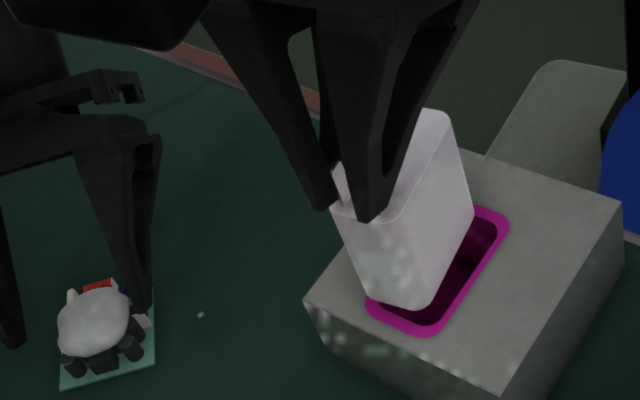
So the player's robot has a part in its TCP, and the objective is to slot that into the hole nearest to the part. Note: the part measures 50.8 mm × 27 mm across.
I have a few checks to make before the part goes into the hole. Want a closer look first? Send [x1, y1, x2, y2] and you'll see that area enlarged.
[270, 80, 540, 350]
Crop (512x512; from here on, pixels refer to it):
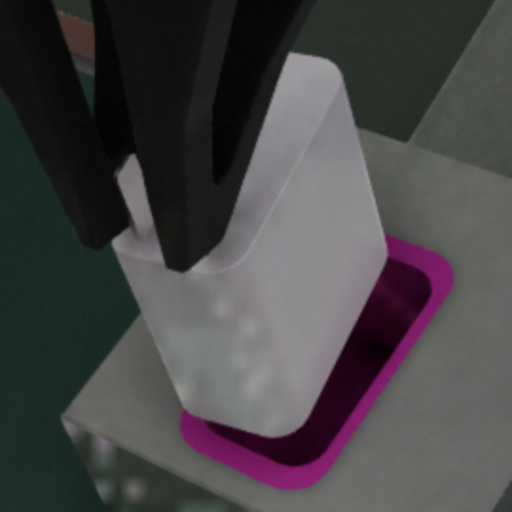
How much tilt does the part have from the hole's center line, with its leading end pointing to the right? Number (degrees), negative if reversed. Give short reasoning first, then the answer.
Leading end at (285, 323)
30 mm back along its center line: (252, 227)
If it were straight, that would be at (254, 227)
The difference has a component of 2.4 px to the left
At about 5.46 px/mm, that's 2.4 / 5.46 = 0.4 mm
Its rear end leans asin(0.4 / 30) = 1° that way, so its leading end points to the right
Answer: 1
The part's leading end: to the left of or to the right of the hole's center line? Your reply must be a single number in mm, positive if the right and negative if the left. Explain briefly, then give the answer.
Leading end at (285, 323), hole at (317, 349)
Gap along the axis ≈ 7.2 mm
Pushed straight in, it lands at (292, 344)
Its miss has a component of 23.0 px to the left
Scale that way ≈ 5.06 px/mm
Offset = 23.0 / 5.06 = 4.5 mm
Answer: -4.5
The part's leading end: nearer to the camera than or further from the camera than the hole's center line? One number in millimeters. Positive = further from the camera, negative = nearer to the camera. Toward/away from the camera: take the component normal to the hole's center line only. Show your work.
Leading end at (285, 323), hole at (317, 349)
Gap along the axis ≈ 7.2 mm
Pushed straight in, it lands at (292, 344)
Its miss has a component of 12.0 px further from the camera
Scale that way ≈ 4.05 px/mm
Offset = 12.0 / 4.05 = 3.0 mm
Answer: 3.0
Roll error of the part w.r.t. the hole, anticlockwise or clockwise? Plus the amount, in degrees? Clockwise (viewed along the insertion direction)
anticlockwise, 8 deg
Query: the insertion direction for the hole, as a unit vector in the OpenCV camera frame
[0.27, 0.63, 0.73]
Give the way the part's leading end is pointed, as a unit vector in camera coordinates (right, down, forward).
[0.28, 0.63, 0.73]
